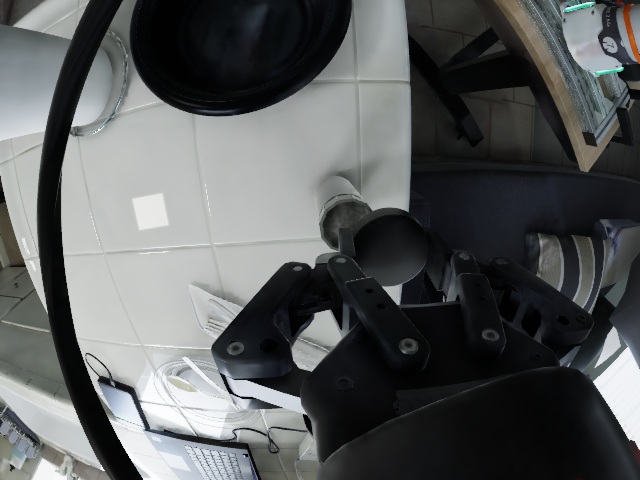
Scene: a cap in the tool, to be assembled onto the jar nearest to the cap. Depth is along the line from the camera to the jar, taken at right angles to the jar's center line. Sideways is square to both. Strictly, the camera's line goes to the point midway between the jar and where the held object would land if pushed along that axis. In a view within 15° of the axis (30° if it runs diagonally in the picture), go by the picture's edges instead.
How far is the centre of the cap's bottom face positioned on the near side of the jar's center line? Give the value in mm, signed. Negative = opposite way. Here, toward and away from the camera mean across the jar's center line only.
-10
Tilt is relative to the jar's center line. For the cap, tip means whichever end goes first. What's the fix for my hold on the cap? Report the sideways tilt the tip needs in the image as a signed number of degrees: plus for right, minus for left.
-7°
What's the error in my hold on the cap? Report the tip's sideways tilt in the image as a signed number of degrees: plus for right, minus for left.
7°
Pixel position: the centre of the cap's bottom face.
[387, 243]
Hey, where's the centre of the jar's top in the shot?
[348, 226]
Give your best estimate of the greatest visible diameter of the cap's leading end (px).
75
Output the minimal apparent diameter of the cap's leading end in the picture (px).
67
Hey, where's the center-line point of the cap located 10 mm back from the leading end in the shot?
[390, 251]
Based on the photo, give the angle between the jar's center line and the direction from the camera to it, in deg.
22
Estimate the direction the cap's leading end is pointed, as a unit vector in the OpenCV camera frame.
[0.04, -0.44, 0.90]
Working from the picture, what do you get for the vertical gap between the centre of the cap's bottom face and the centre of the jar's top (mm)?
29
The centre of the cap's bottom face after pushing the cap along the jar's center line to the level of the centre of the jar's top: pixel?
[375, 226]
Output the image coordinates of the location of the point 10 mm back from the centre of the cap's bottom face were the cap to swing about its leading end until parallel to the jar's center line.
[392, 250]
